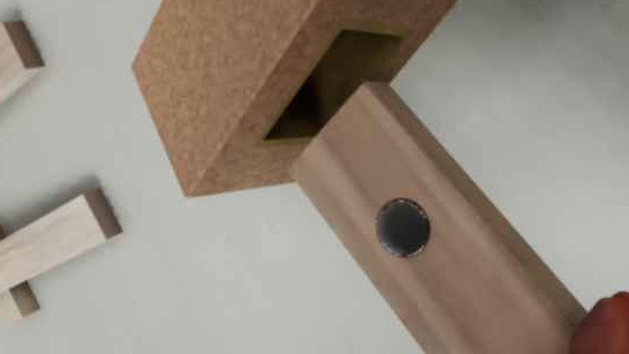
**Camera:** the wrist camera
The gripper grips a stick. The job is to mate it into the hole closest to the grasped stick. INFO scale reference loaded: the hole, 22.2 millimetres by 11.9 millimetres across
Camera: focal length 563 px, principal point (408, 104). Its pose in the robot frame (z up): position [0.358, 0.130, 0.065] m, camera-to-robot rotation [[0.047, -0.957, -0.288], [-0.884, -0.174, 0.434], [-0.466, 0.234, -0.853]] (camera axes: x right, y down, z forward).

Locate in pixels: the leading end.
(336, 124)
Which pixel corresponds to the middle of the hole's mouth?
(332, 89)
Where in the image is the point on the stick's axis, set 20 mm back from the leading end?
(426, 234)
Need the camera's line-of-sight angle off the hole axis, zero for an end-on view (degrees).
59.9 degrees
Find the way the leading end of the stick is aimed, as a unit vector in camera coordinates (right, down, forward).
[-0.63, -0.72, 0.29]
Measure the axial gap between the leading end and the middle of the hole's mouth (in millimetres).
4 mm
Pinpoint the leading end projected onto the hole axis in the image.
(345, 110)
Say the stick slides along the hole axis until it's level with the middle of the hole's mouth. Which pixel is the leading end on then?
(324, 103)
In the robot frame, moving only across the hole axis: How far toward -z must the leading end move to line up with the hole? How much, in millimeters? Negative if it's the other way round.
0
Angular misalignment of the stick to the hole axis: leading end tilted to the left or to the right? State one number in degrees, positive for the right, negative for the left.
-7.9
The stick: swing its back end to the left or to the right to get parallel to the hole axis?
left
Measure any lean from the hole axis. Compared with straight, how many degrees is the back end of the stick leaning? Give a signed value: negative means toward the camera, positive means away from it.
+6.9°
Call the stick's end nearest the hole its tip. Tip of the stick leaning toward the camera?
Yes
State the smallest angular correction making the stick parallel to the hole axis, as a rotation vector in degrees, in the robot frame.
[-9, 6, -2]
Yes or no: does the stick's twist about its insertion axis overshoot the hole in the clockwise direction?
Yes
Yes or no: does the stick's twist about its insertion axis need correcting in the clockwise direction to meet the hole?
No
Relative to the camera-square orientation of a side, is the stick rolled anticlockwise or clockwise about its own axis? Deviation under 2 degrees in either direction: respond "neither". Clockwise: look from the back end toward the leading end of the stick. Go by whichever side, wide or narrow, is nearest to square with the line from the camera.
anticlockwise
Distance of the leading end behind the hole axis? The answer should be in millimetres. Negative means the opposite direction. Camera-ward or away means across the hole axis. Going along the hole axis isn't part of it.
2
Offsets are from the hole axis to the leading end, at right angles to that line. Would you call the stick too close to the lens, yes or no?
No
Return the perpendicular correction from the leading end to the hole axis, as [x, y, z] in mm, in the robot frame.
[2.6, -1.8, 0.5]
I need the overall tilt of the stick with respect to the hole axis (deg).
10.5 degrees
